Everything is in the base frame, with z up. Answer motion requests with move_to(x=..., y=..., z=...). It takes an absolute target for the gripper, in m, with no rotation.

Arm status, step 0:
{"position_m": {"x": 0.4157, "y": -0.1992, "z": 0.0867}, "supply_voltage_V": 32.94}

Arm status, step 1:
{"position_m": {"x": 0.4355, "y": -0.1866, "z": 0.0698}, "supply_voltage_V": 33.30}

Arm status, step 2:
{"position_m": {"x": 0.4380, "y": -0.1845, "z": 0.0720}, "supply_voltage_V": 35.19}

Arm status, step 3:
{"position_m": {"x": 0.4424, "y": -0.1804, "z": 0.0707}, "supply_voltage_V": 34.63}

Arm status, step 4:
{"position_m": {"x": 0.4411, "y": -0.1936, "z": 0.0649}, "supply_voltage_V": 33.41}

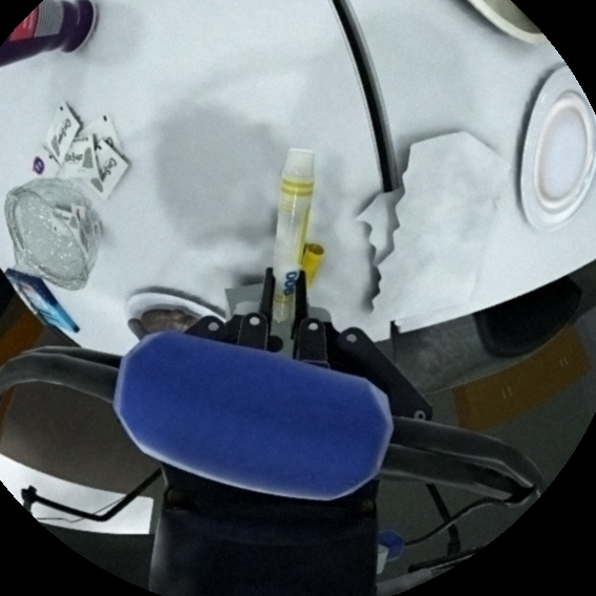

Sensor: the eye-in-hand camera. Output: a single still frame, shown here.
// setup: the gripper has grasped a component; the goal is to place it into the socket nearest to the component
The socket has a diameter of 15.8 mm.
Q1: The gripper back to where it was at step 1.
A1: move_to(x=0.4355, y=-0.1866, z=0.0698)
